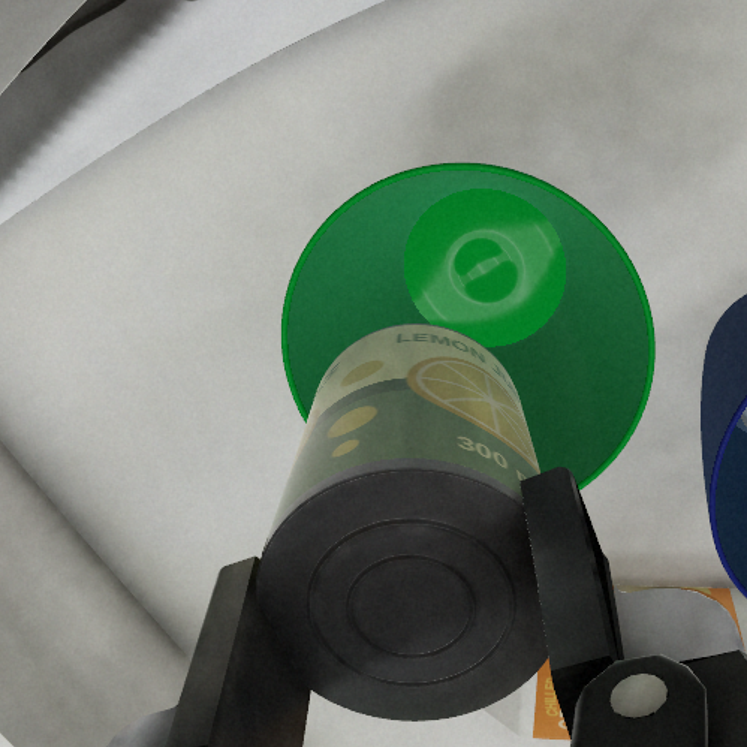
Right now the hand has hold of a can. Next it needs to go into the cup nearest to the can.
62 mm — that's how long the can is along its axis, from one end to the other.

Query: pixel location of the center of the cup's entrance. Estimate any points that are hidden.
[464, 355]
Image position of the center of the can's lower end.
[417, 422]
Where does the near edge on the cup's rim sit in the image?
[512, 177]
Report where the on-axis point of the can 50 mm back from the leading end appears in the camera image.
[413, 561]
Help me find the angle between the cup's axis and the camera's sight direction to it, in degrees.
20°
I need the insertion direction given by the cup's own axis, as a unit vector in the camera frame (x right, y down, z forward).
[0.31, -0.51, 0.80]
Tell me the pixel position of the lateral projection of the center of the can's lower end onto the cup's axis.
[462, 368]
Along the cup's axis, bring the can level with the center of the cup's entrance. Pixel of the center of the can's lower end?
[421, 408]
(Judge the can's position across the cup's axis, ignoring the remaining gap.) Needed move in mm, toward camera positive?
14 mm
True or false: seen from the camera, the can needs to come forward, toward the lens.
True
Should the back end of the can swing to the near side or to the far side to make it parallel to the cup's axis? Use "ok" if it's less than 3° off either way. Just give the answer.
ok
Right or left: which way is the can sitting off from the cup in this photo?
left
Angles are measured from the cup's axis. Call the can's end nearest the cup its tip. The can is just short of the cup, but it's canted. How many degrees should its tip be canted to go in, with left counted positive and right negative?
-7°
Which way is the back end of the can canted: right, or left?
It's canted right.
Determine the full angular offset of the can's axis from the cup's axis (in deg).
7°
